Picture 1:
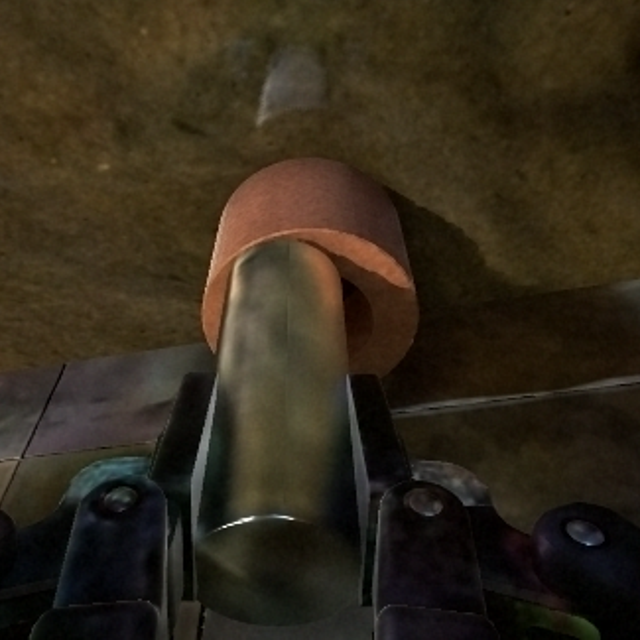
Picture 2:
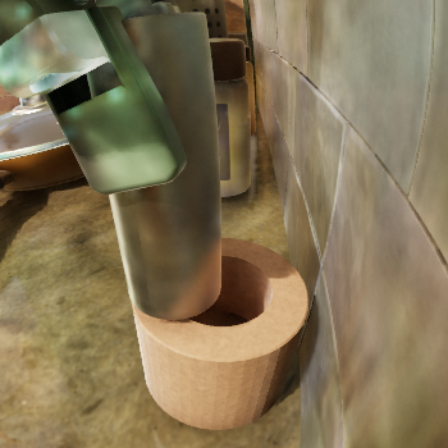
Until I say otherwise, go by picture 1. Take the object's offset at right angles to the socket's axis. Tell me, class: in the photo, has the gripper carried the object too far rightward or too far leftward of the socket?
It has carried it too far leftward.
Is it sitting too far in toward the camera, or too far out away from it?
Too far in toward the camera
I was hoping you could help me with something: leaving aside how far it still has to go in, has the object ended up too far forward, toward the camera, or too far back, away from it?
forward
